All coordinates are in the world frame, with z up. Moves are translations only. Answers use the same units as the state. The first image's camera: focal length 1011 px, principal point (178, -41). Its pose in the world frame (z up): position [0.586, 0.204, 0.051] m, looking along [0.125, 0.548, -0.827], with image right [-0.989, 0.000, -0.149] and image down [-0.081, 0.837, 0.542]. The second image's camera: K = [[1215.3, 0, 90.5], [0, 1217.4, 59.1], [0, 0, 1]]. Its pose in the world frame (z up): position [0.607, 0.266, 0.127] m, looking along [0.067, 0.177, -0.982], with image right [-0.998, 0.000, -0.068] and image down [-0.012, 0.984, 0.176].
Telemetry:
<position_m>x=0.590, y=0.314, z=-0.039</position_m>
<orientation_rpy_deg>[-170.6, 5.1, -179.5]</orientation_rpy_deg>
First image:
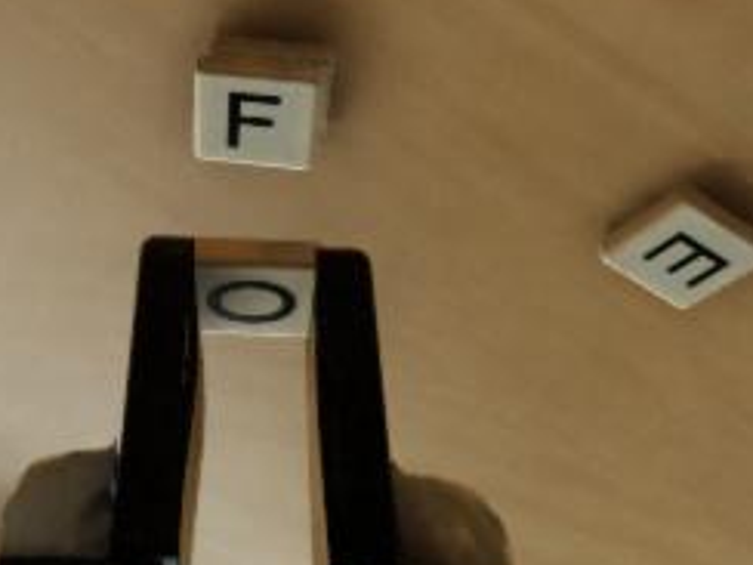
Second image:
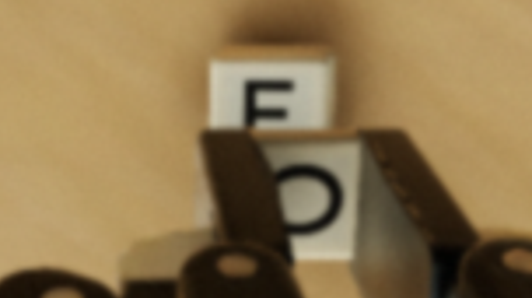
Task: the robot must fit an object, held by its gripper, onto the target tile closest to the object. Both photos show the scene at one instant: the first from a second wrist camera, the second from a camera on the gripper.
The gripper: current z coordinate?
-0.039 m
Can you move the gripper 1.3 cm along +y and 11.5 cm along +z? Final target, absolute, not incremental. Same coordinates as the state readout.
x=0.590, y=0.327, z=0.076
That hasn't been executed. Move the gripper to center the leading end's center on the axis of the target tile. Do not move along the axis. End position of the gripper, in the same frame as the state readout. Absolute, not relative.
x=0.592, y=0.309, z=-0.039
